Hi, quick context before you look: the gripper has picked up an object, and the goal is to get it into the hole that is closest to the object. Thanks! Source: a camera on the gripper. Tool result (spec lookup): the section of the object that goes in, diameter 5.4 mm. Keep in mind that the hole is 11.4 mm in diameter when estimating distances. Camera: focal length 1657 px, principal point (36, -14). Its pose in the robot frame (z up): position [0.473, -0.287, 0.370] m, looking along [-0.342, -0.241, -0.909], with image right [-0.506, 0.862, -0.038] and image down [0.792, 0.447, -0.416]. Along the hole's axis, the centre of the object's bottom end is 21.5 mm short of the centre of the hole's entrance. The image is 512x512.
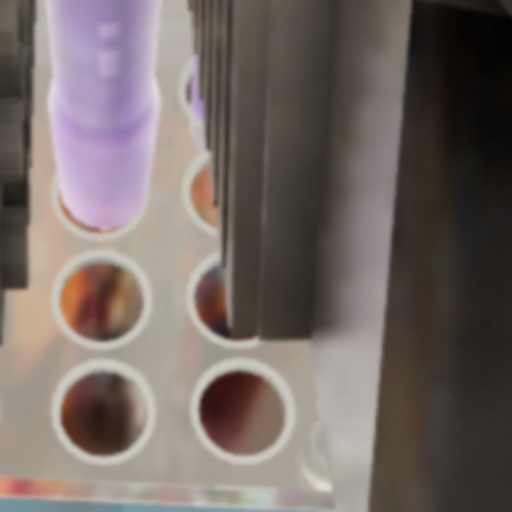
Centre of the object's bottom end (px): (104, 224)
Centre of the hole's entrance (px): (101, 298)
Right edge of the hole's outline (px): (144, 298)
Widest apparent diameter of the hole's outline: 86 px
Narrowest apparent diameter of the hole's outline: 83 px
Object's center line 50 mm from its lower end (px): (103, 78)
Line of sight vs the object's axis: 16°
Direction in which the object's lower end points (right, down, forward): [0.04, 0.42, 0.91]
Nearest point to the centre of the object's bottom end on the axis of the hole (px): (101, 256)
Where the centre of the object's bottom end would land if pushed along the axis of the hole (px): (104, 269)

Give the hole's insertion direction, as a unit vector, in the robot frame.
[0.00, 0.00, -1.00]

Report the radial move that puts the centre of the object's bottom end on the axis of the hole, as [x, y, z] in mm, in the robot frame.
[3.7, 1.6, 0.0]

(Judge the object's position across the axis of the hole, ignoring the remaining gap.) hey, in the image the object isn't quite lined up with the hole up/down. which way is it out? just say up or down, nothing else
up

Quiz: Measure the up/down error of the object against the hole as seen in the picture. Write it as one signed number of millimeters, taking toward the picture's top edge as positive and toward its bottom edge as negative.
+4.0 mm

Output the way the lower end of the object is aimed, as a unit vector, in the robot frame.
[0.00, 0.00, -1.00]

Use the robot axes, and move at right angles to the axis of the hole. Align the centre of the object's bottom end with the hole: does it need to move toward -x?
No
